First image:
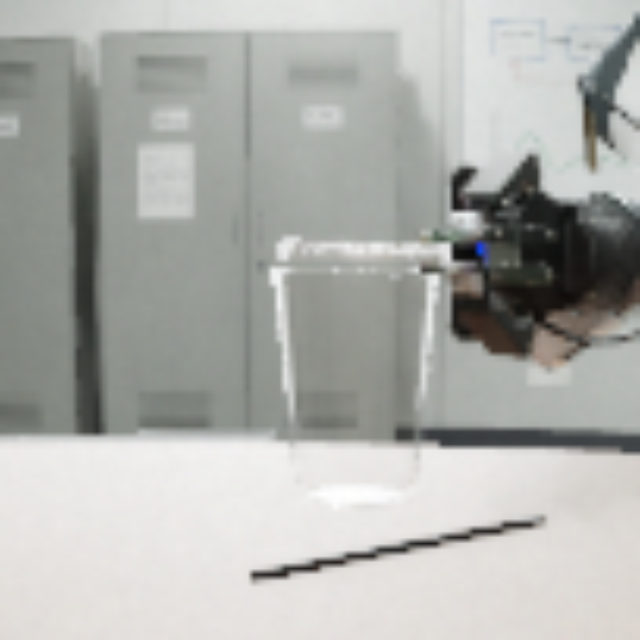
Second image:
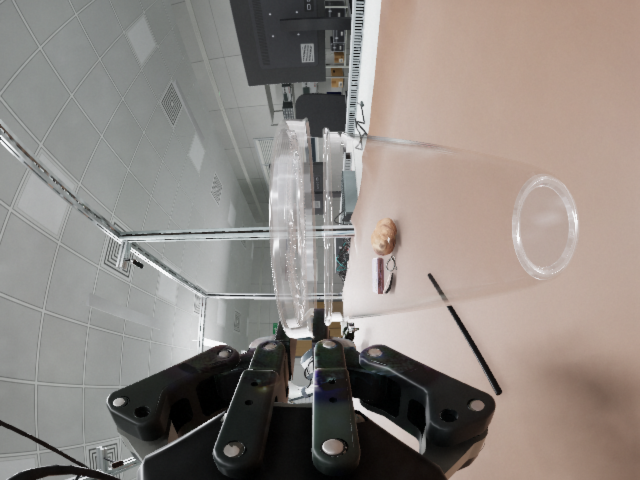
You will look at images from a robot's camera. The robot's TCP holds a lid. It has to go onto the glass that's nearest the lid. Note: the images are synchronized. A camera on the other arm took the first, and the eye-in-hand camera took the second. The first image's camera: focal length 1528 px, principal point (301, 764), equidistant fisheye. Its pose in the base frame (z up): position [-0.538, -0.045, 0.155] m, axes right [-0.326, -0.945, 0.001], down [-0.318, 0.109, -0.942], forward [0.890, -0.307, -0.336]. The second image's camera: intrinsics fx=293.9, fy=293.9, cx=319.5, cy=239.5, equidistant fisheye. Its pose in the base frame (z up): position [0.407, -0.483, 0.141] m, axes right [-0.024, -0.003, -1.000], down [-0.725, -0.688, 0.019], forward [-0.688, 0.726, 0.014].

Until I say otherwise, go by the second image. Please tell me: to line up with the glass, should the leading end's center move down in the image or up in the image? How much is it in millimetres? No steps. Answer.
0 mm

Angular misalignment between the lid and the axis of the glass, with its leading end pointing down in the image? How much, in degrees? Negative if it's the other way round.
-1
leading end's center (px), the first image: (365, 260)
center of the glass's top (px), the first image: (355, 269)
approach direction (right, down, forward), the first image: [0.00, 0.94, 0.34]
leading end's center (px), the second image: (312, 227)
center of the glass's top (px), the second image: (323, 227)
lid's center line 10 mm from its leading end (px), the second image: (291, 228)
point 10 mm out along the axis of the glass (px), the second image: (303, 227)
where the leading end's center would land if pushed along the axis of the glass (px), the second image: (323, 227)
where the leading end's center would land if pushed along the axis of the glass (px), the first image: (365, 268)
